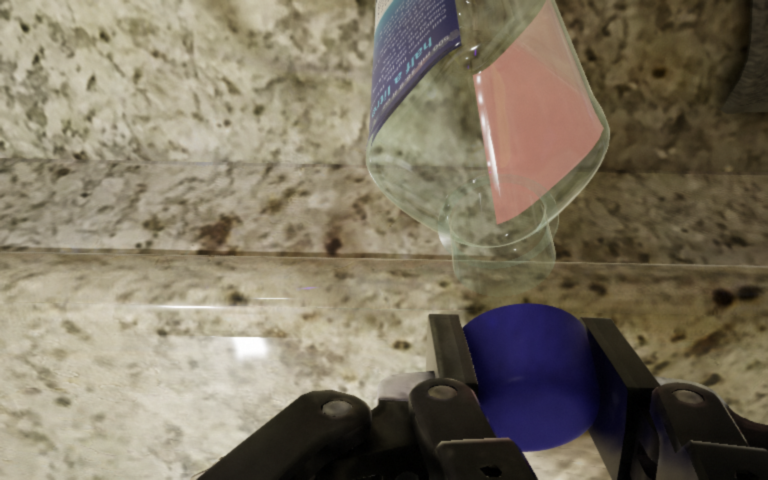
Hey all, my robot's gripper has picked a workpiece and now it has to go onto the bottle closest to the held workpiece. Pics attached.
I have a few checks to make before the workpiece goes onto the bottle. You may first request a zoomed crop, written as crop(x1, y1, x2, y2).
crop(360, 150, 690, 480)
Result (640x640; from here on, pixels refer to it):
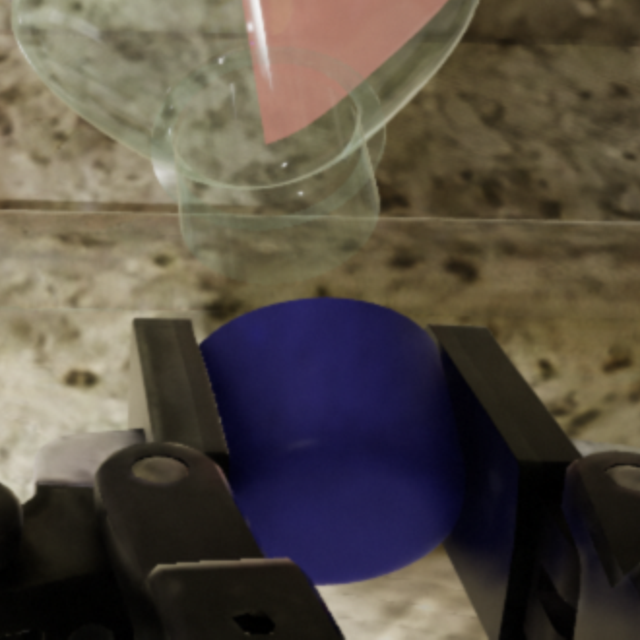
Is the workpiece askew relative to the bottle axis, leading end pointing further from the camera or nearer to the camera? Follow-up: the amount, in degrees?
nearer, 1°
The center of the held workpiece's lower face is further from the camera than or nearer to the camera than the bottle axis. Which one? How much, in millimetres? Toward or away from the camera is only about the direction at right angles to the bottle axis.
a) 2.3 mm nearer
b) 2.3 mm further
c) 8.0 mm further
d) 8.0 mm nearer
c
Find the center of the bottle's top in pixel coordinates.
(279, 215)
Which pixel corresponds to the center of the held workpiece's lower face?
(309, 382)
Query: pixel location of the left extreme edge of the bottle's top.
(180, 230)
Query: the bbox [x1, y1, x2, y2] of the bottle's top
[179, 139, 380, 284]
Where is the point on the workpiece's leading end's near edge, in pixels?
(295, 297)
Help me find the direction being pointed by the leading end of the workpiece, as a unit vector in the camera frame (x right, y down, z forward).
[0.01, -0.68, 0.73]
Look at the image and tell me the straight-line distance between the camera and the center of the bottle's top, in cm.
17.8 cm
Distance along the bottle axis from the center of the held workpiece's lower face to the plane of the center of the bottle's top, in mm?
21.1 mm
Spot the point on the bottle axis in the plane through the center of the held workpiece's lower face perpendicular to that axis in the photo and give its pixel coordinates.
(299, 339)
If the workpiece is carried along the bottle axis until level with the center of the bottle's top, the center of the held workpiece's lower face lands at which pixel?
(288, 258)
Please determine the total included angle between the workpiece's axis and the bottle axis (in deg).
1°
